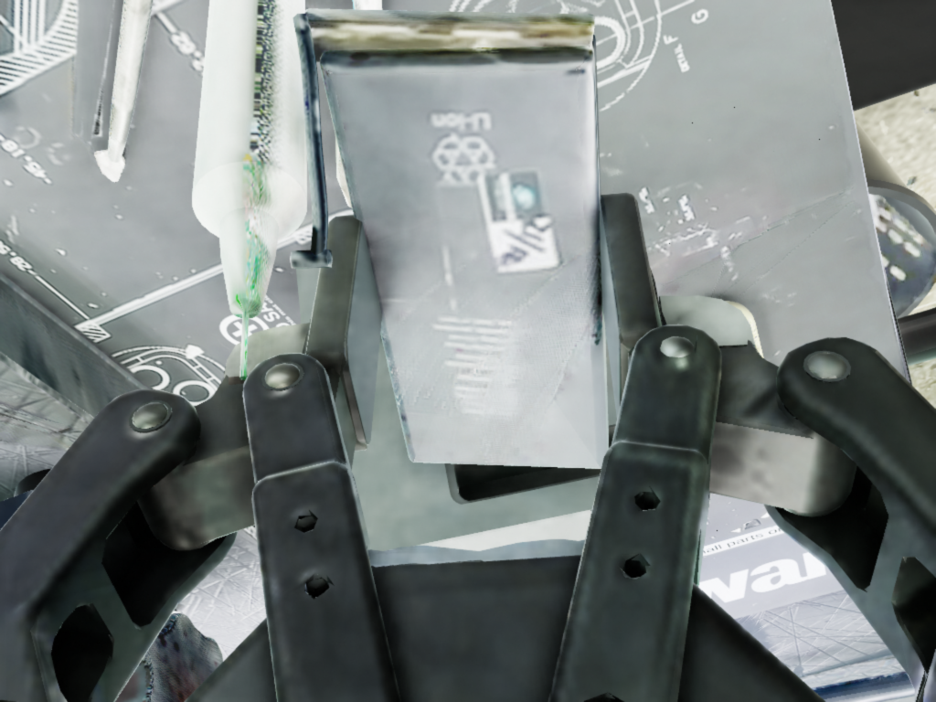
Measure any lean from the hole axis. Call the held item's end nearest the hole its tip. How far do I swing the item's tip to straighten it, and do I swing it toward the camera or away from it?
8°, away from the camera
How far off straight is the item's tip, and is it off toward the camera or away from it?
8°, toward the camera
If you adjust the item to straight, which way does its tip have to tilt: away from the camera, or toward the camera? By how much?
Away from the camera, 8 degrees
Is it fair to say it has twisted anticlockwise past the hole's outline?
No
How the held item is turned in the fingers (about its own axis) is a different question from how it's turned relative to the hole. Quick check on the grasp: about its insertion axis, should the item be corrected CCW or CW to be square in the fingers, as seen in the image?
CCW
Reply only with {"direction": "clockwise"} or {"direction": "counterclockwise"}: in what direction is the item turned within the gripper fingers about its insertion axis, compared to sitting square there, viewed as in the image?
{"direction": "clockwise"}
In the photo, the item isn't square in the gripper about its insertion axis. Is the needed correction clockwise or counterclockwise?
Counterclockwise
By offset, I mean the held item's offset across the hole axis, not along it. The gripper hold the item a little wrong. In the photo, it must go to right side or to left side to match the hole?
Right side
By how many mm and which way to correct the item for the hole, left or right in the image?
9.2 mm right
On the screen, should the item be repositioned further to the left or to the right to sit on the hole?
It should be repositioned further to the right.
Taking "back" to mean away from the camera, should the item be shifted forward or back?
back
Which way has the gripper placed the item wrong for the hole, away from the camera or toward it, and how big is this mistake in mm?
Toward the camera, 10.7 mm.
